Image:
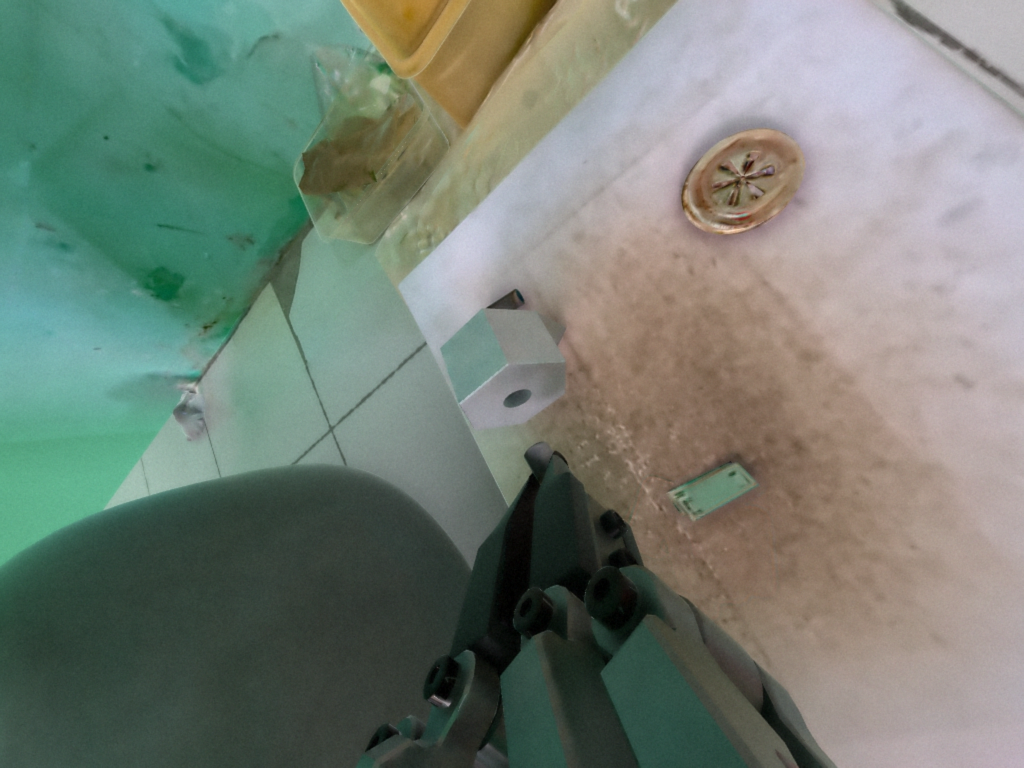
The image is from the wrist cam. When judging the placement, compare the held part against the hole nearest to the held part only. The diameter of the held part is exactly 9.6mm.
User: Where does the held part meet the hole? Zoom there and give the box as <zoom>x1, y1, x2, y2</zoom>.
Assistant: <zoom>430, 350, 580, 500</zoom>
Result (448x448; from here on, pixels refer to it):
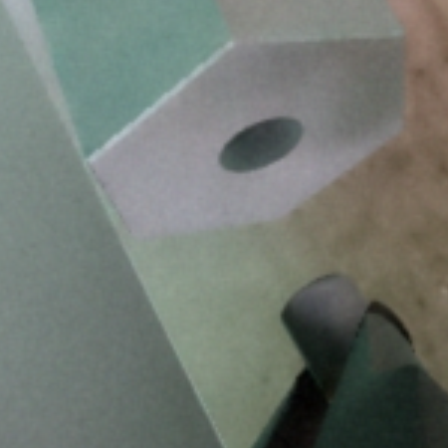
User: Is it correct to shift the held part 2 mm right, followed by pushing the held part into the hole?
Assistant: Not yet. Tilt the held part's tail end 8° left and 3° away from the camera, pivoting on its leading end. Then make that move, and guide it straight in.
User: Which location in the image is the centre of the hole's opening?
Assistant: (261, 145)
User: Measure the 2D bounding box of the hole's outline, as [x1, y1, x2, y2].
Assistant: [219, 117, 303, 172]
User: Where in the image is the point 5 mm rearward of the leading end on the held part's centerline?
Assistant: (337, 333)
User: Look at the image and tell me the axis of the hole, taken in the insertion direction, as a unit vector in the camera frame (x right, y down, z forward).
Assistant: [-0.36, -0.77, 0.52]
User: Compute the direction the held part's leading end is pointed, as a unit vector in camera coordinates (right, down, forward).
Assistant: [-0.47, -0.68, 0.56]
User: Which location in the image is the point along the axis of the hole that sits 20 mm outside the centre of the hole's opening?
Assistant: (325, 284)
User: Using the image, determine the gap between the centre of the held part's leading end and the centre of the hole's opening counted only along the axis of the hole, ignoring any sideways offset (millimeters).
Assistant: 21 mm
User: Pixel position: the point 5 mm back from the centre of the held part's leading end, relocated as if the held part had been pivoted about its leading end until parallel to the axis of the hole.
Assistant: (332, 336)
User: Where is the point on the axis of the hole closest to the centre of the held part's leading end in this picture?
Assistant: (327, 289)
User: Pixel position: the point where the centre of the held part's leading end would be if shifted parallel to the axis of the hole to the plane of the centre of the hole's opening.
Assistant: (249, 153)
